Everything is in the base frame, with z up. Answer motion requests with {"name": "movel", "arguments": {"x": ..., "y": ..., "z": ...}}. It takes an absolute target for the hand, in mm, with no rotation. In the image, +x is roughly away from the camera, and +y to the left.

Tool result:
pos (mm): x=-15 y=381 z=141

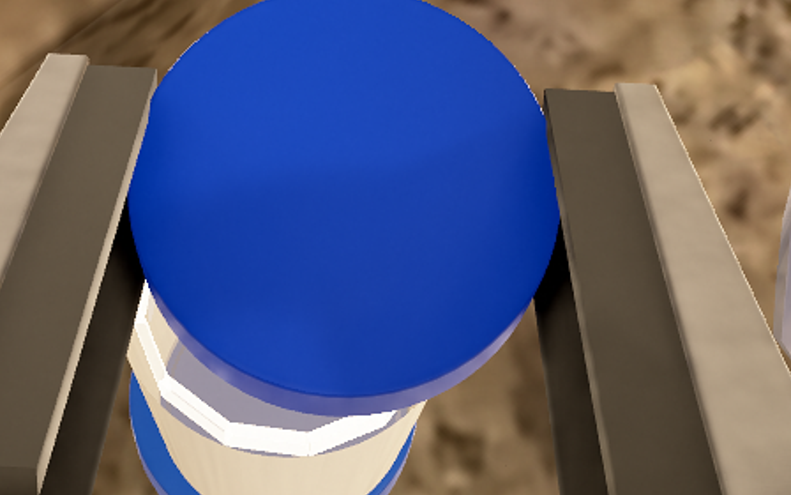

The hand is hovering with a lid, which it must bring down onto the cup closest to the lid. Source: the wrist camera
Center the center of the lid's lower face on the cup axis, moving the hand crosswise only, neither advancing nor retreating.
{"name": "movel", "arguments": {"x": -15, "y": 386, "z": 141}}

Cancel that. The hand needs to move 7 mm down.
{"name": "movel", "arguments": {"x": -15, "y": 381, "z": 134}}
